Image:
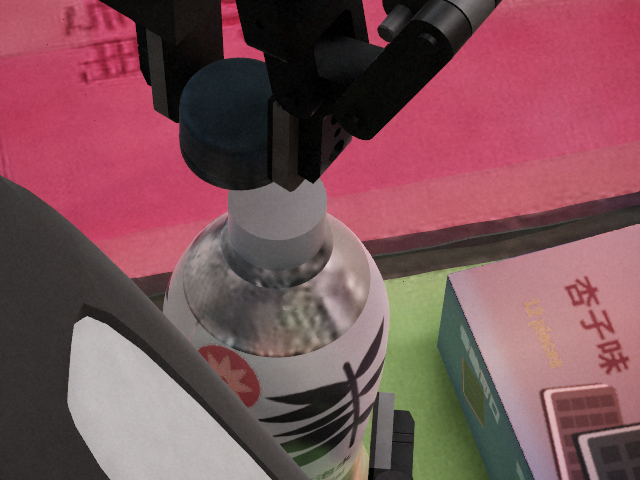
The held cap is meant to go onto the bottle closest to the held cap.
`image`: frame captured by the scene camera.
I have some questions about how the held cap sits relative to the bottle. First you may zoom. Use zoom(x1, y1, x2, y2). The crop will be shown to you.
zoom(60, 10, 350, 300)
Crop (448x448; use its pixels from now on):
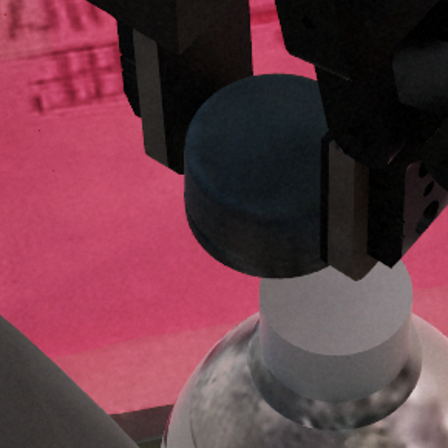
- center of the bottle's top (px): x=335, y=291
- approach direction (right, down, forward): [-0.02, 0.55, 0.83]
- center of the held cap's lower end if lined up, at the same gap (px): x=335, y=218
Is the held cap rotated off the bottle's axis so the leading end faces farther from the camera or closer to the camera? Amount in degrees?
0°
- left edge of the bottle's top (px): x=258, y=292
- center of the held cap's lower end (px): x=278, y=204
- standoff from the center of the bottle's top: 22 mm
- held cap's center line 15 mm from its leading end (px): x=277, y=151
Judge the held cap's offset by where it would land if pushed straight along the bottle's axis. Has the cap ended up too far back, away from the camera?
Yes
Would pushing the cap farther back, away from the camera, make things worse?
Yes
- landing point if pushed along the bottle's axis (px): x=280, y=277
